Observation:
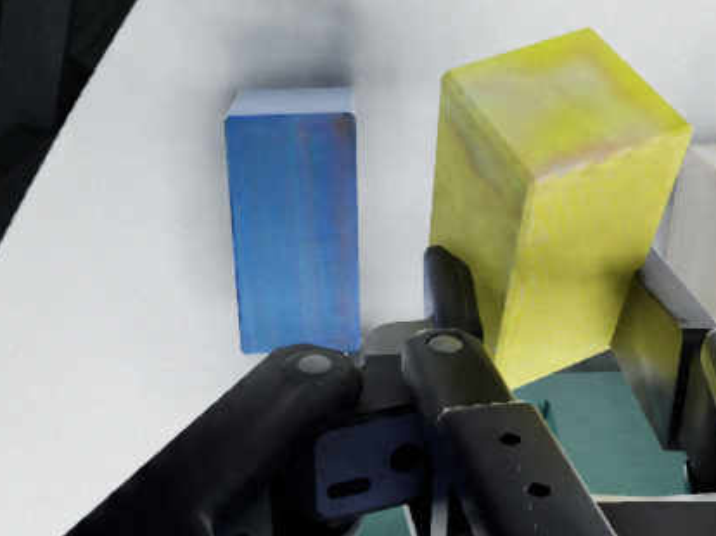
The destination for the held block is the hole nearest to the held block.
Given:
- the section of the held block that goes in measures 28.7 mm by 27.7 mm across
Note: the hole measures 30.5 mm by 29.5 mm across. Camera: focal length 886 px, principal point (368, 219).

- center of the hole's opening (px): (494, 448)
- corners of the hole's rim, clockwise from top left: (422, 402), (548, 399), (575, 500), (432, 503)
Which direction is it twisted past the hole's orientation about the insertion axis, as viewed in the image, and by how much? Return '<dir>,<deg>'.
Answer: counterclockwise,23
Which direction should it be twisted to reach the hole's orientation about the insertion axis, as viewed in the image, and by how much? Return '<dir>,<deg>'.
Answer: clockwise,23
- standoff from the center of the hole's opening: 37.8 mm
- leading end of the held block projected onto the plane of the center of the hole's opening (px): (503, 448)
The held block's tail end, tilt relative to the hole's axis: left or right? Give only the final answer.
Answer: right
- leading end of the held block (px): (516, 320)
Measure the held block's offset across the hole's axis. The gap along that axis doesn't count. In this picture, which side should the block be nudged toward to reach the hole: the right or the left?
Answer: It should be nudged toward the left.
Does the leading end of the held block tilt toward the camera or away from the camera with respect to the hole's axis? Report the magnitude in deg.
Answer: away, 15°
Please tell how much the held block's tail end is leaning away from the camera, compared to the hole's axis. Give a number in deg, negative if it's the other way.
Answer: -15
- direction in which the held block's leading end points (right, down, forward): [0.01, 0.66, 0.75]
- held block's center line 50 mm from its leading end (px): (553, 141)
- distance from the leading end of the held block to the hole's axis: 1.9 mm
